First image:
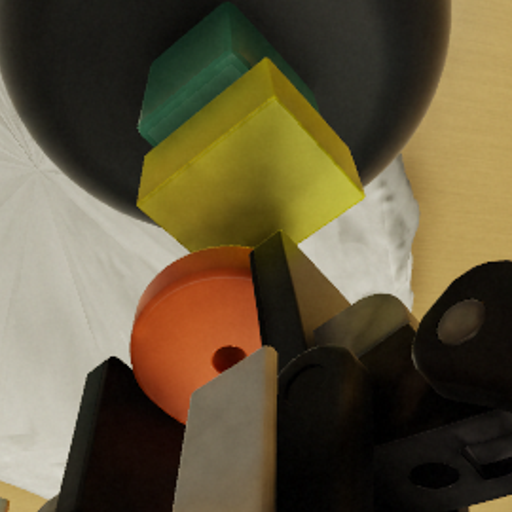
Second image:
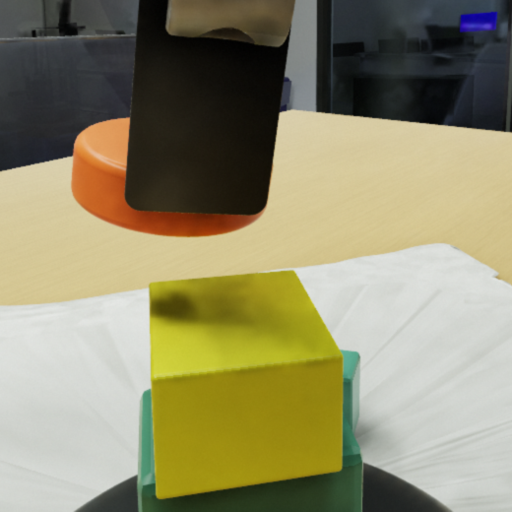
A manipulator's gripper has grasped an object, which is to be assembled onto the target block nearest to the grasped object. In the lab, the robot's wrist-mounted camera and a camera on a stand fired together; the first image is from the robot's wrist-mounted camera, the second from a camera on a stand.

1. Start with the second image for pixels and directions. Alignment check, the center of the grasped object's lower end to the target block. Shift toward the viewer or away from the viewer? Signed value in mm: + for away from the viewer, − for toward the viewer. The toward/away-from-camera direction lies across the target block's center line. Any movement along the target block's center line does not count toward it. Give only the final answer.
-14.0
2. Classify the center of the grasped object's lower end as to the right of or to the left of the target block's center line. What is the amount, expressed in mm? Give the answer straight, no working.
Left, 10.8 mm
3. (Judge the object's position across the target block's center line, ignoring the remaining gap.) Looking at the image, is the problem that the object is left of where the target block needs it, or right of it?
It's left of it.
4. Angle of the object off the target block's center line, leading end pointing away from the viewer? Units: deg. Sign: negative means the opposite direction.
6.3
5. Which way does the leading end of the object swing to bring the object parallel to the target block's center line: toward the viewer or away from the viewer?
Toward
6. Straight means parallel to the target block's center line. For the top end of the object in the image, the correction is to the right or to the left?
left
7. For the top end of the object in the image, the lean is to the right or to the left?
right
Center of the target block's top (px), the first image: (251, 201)
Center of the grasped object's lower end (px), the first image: (229, 327)
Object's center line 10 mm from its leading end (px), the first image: (229, 357)
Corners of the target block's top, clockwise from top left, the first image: (133, 206), (275, 94), (368, 198), (232, 291)
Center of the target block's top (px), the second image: (235, 313)
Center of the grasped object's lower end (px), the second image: (171, 198)
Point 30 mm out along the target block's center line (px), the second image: (231, 145)
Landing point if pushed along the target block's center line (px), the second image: (174, 285)
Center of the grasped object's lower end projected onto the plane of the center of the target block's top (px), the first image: (227, 270)
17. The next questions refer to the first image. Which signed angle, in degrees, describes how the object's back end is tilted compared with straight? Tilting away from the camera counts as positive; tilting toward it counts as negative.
-10.5°
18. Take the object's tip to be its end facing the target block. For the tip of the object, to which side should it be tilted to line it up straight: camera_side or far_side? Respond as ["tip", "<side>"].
["tip", "camera_side"]
